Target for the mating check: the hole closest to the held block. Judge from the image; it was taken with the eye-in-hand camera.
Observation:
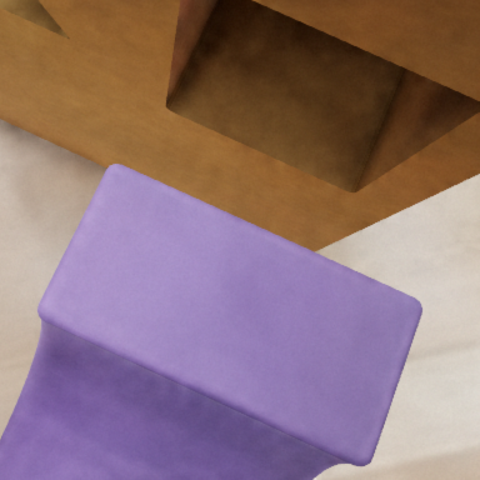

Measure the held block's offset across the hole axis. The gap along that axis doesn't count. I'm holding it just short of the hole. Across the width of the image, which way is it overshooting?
To the right.

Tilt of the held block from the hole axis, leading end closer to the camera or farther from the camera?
Farther

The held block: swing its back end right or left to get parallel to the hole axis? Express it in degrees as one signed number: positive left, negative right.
0

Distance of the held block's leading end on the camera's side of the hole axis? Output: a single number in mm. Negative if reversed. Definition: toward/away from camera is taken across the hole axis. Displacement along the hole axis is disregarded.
+2.3

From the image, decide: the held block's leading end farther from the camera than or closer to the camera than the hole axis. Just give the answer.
Closer

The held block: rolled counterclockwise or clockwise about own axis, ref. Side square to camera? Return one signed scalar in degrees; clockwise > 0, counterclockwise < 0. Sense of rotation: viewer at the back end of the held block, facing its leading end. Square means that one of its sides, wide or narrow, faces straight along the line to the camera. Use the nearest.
+6
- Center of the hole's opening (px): (288, 107)
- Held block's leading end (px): (234, 258)
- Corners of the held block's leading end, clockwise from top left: (110, 155), (431, 300), (310, 322), (116, 233)
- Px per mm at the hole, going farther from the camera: 3.1
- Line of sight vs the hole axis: 62 degrees
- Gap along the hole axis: 25.7 mm
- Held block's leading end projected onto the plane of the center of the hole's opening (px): (301, 105)
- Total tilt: 2 degrees
